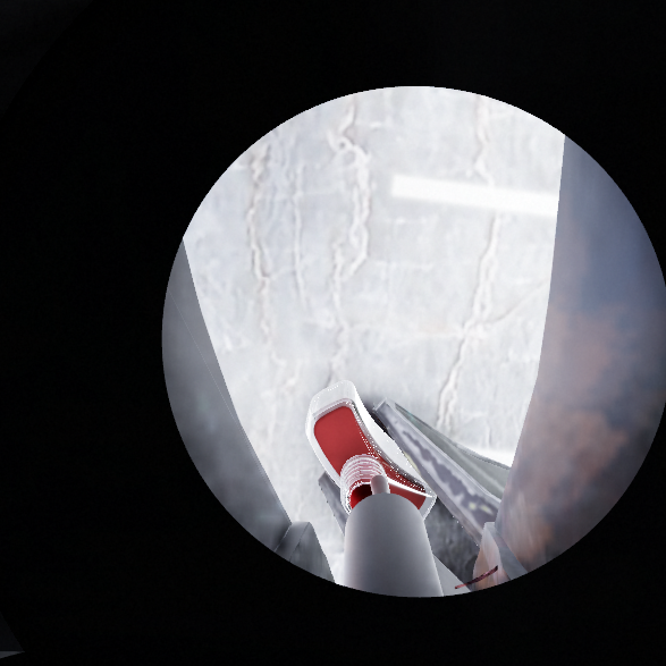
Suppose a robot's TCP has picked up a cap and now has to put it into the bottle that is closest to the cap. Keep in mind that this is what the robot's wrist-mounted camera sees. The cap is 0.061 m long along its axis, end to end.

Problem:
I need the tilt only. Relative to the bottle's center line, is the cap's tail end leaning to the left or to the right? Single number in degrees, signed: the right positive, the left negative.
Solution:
0
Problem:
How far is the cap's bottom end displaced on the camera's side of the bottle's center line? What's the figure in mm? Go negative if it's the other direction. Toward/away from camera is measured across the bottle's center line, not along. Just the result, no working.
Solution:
4.9
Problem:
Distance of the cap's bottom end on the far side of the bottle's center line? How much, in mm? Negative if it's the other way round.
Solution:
-4.9
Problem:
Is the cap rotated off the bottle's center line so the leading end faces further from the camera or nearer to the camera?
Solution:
Further
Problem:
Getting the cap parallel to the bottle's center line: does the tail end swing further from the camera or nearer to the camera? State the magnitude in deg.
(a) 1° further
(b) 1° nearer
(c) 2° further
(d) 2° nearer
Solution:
c
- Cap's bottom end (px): (378, 480)
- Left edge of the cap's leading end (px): (370, 481)
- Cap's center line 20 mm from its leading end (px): (382, 519)
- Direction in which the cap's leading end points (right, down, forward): [0.00, -0.02, 1.00]
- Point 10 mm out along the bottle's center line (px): (366, 520)
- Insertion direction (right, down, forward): [0.00, -0.05, 1.00]
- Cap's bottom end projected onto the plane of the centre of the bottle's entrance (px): (378, 478)
